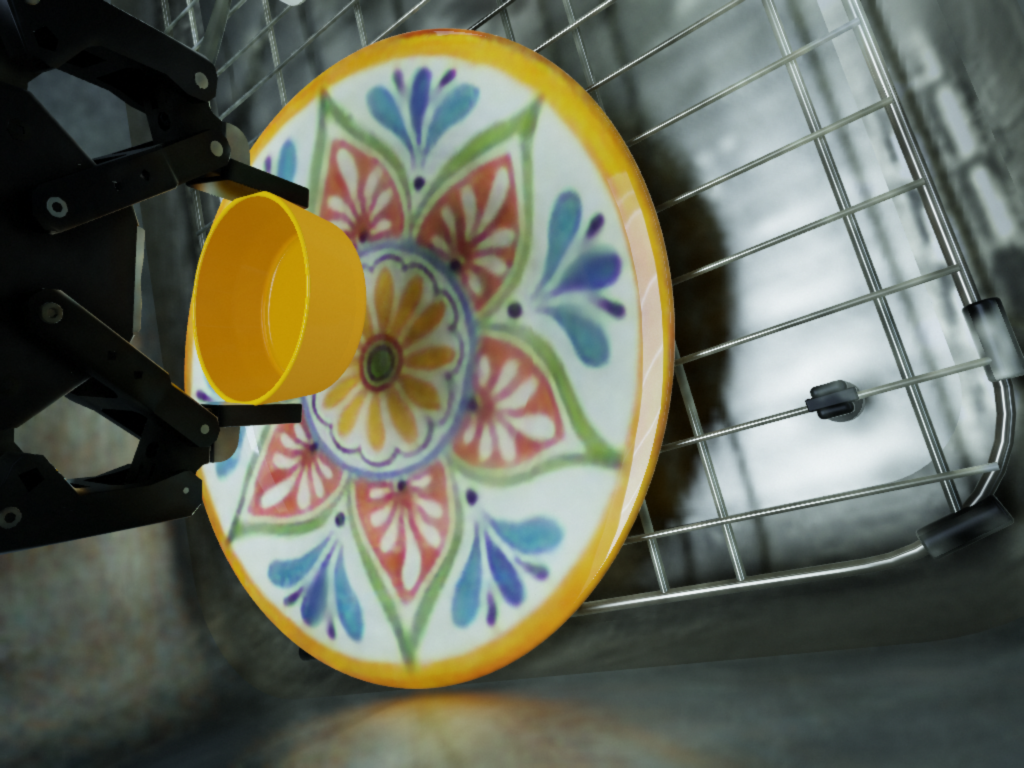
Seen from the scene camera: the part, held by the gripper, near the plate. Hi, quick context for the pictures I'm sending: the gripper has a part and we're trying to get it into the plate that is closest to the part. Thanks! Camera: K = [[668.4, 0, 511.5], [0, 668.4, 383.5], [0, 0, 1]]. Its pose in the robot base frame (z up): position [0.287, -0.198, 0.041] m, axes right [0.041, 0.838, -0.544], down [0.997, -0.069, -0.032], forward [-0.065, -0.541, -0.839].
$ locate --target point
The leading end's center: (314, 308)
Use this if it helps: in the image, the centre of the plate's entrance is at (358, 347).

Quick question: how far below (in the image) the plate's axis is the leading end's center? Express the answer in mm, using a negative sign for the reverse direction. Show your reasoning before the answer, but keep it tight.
Leading end at (314, 308), plate at (358, 347)
Gap along the axis ≈ 29.1 mm
Pushed straight in, it lands at (369, 317)
Its miss has a component of 31.8 px up in the image
Scale that way ≈ 2.38 px/mm
Offset = 31.8 / 2.38 = 13.4 mm
Final answer: -13.4

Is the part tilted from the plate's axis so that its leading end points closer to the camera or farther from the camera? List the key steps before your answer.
If it were straight, the part would be seen about 50° from end-on
It's seen about 55° from end-on
Its tail end leans 55 - 50 = 5° farther from the camera, so its leading end points closer to the camera
Final answer: closer

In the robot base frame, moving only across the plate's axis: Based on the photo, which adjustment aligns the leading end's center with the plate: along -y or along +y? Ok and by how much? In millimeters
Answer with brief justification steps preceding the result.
Move down in the image ≈ 13.3 mm, along [0.98, -0.20, 0.00]
Move farther from the camera ≈ 4.1 mm, along [-0.20, -0.98, 0.00]
y: 13.3 × -0.2 + 4.1 × -0.98 = -6.7 mm
Final answer: 6.7 mm -y

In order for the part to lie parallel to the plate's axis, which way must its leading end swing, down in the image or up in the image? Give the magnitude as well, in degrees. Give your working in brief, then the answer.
Leading end at (314, 308)
20 mm back along its center line: (266, 302)
If it were straight, that would be at (269, 301)
The difference has a component of 1.1 px down in the image
At about 2.81 px/mm, that's 1.1 / 2.81 = 0.4 mm
Its tail end leans asin(0.4 / 20) = 1° that way, so its leading end points up in the image
Final answer: 1° down

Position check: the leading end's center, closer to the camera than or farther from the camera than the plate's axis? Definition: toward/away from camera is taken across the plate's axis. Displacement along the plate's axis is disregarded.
closer

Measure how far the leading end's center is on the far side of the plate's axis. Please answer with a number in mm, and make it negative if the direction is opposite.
-4.1

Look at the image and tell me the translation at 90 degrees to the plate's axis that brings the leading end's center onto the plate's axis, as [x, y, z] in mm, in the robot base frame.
[12.2, -6.8, 0.0]

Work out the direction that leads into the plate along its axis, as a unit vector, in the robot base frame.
[0.00, 0.00, -1.00]

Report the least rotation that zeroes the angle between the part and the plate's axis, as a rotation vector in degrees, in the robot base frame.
[-5, 0, 0]

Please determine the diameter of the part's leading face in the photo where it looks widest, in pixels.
170

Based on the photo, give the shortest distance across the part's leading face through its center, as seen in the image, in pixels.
101

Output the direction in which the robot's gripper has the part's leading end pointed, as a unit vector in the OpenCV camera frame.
[0.62, 0.03, 0.78]
